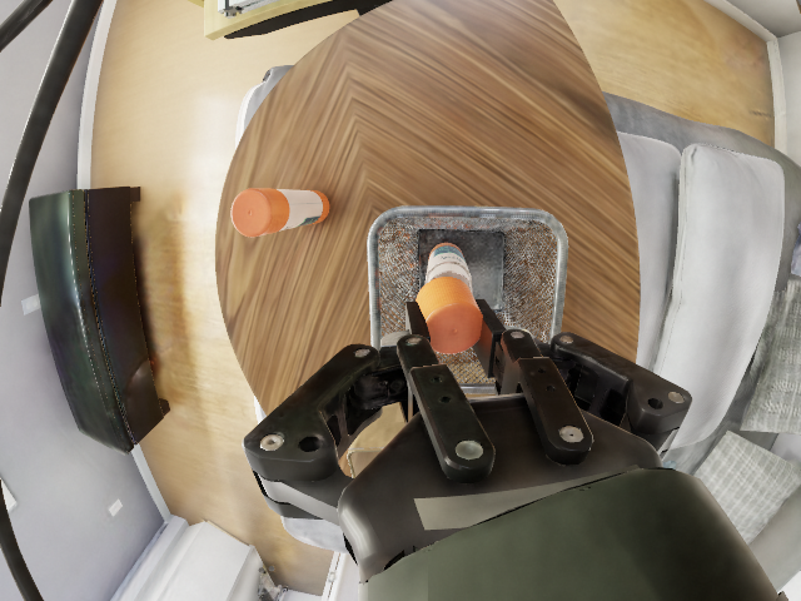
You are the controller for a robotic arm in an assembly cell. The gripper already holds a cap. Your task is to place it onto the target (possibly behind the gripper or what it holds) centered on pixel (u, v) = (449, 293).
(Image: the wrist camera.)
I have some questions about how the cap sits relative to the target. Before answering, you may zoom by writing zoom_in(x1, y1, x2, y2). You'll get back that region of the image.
zoom_in(370, 230, 500, 360)
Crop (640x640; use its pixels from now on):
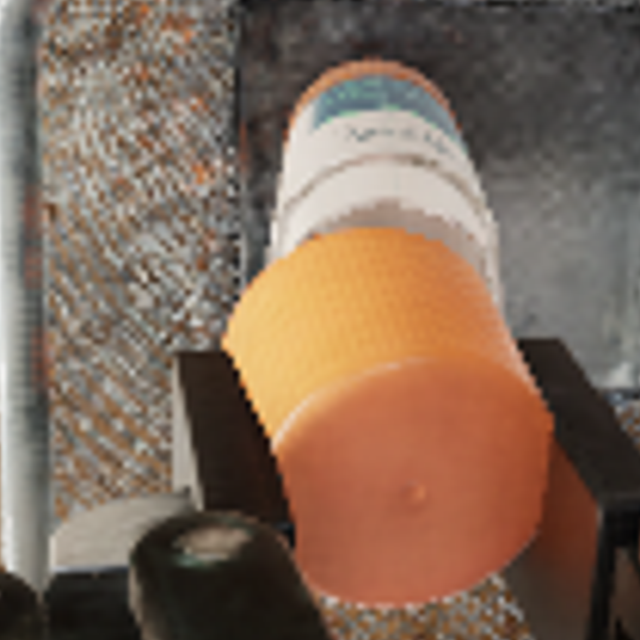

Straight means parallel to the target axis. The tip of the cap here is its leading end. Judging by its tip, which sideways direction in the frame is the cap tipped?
Left

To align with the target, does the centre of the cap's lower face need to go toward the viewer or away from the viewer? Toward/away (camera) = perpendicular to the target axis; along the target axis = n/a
toward

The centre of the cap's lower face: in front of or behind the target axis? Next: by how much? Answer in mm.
1.2 mm behind

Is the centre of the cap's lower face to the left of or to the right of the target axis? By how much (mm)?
3.1 mm left

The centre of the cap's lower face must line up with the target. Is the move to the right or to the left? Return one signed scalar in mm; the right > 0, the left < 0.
3.1

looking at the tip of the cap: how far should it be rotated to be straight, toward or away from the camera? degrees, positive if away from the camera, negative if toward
+15°

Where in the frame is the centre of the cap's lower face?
[361, 352]

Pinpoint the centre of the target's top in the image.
[388, 309]

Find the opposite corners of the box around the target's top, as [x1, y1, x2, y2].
[276, 197, 502, 416]

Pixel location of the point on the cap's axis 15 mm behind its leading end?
[391, 434]

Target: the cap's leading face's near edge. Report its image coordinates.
[357, 226]

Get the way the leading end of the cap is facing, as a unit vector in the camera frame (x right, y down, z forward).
[-0.08, -0.50, 0.86]

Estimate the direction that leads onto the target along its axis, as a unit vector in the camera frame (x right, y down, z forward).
[0.11, -0.28, 0.95]

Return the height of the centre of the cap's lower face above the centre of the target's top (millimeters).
10.6

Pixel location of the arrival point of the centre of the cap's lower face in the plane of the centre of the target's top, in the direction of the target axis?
[360, 323]
